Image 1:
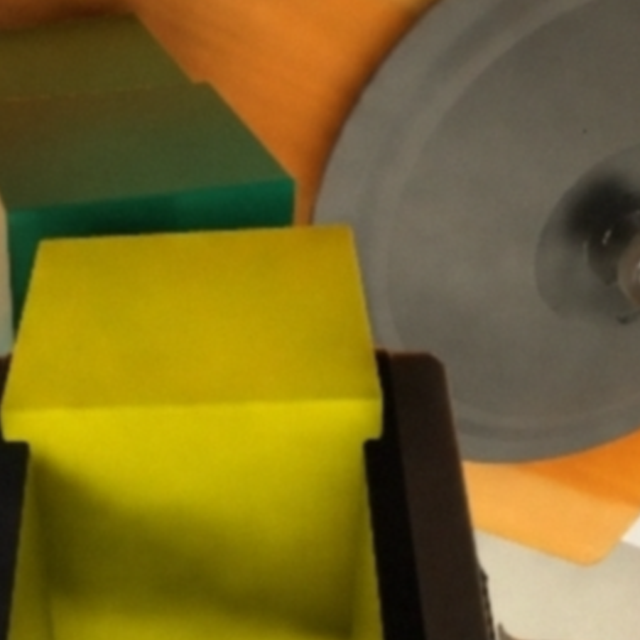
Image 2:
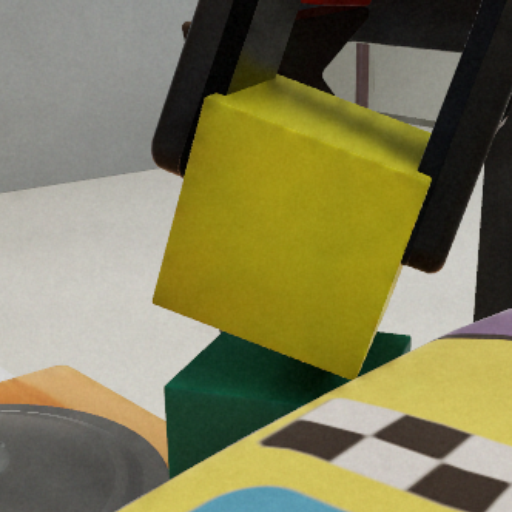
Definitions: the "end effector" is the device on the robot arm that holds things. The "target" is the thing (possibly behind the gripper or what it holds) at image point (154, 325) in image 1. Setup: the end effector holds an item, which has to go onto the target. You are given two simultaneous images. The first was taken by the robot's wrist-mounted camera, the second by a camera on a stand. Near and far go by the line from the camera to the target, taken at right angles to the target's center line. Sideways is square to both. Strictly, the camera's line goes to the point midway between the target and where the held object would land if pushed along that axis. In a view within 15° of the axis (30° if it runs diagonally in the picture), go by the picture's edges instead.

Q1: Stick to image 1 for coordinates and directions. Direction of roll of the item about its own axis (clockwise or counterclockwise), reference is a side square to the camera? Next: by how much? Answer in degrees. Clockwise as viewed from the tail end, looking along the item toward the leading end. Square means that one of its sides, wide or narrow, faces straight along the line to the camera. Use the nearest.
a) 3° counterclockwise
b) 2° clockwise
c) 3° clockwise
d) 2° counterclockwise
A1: a
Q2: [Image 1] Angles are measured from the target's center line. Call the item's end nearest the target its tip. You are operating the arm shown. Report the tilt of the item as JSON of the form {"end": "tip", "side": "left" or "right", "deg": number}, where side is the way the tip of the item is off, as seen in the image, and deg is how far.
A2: {"end": "tip", "side": "right", "deg": 16}
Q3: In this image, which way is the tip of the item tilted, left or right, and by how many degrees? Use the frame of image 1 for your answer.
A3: Right, 16 degrees
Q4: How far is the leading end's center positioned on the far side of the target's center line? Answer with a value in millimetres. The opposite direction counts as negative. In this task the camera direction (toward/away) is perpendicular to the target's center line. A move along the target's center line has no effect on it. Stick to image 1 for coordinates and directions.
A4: 1.4
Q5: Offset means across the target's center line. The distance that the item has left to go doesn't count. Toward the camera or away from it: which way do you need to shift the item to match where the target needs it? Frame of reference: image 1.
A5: Toward
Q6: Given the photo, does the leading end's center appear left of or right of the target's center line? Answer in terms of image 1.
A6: right
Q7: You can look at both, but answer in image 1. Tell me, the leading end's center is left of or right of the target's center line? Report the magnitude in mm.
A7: 2.1 mm right
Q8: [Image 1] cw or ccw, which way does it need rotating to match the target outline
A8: cw
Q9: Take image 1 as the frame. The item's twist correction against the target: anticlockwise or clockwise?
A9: The twist correction is clockwise.
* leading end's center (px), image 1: [200, 364]
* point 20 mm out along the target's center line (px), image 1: [212, 433]
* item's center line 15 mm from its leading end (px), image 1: [198, 455]
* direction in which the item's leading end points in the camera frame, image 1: [0.07, -0.56, 0.83]
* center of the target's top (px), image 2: [296, 357]
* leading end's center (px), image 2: [281, 304]
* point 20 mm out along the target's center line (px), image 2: [296, 227]
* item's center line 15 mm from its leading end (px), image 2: [311, 211]
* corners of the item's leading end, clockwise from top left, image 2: [150, 303], [221, 240], [388, 305], [354, 383]
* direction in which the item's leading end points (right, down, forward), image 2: [-0.33, 0.85, 0.40]
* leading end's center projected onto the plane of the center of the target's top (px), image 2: [281, 355]
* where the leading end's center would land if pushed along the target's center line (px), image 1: [177, 324]
